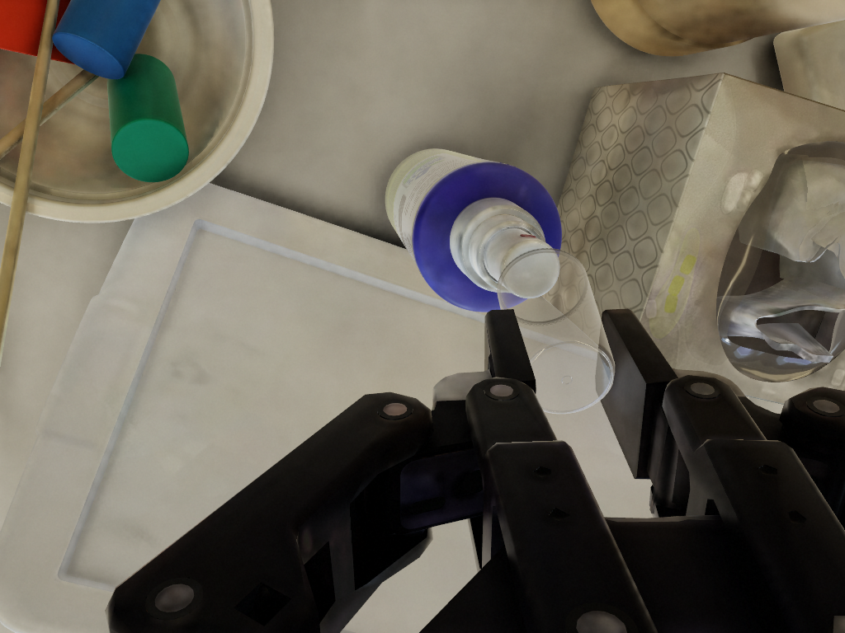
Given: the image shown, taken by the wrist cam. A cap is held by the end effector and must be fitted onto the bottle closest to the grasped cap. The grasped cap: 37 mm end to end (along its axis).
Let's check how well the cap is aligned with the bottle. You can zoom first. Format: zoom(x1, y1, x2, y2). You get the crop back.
zoom(470, 200, 700, 430)
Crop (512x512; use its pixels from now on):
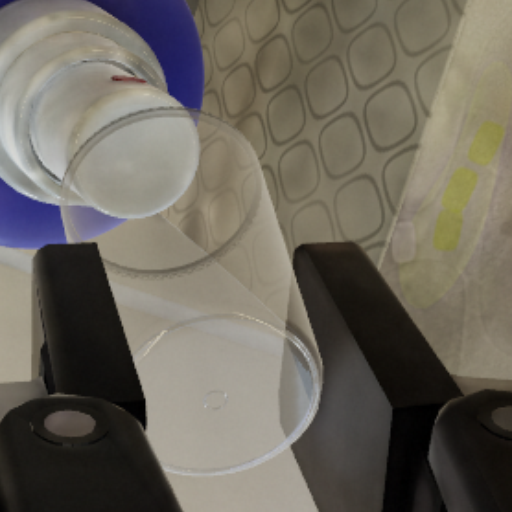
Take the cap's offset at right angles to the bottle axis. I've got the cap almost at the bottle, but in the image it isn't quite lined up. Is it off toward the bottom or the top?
bottom
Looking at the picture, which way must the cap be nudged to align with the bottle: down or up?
Up
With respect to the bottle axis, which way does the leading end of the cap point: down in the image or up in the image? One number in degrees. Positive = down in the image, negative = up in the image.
-20
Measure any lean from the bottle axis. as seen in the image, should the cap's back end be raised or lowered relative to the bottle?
it should be raised.
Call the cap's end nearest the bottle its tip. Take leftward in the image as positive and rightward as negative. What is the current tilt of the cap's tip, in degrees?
-6°
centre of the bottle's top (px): (136, 155)
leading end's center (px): (160, 194)
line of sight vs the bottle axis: 19°
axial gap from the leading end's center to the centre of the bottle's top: 8.2 mm
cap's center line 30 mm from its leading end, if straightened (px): (246, 259)
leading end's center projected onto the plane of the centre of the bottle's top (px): (141, 179)
